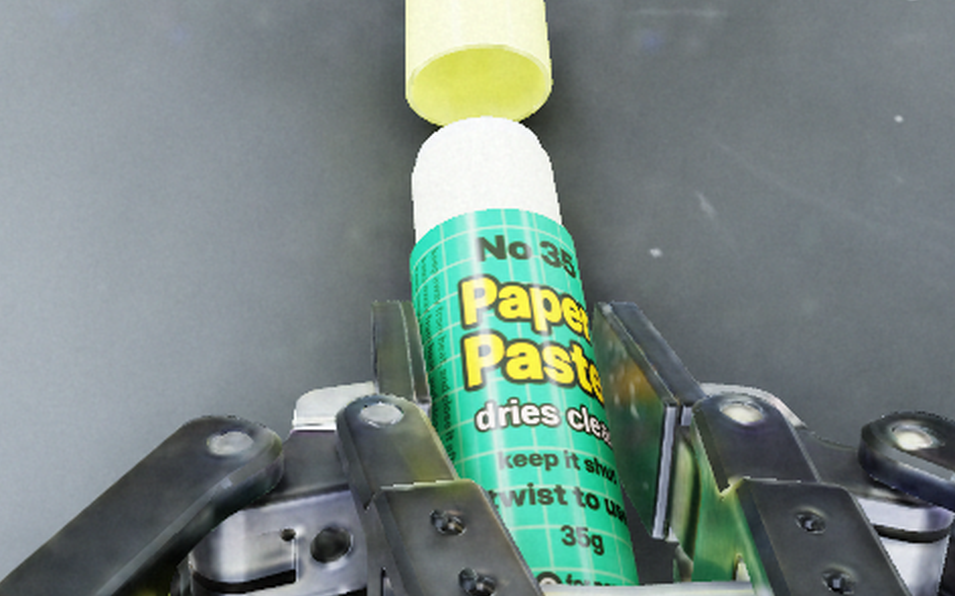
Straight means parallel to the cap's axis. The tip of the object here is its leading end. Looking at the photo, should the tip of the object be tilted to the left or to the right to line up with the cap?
To the right.
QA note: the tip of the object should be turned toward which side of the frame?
Right
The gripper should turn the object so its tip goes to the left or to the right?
So the tip goes to the right.
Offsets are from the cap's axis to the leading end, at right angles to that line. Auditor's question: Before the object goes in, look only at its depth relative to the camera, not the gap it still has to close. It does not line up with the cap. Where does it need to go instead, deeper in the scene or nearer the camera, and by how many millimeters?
Deeper in the scene, 2 mm
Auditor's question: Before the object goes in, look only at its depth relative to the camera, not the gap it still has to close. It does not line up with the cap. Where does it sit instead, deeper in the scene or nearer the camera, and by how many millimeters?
Nearer the camera, 2 mm
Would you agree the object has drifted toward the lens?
Yes
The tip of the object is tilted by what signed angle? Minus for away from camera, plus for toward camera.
-9°
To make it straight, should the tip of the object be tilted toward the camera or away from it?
The tip should be tilted 9° toward the camera.
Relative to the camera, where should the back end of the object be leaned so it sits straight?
Away from the camera
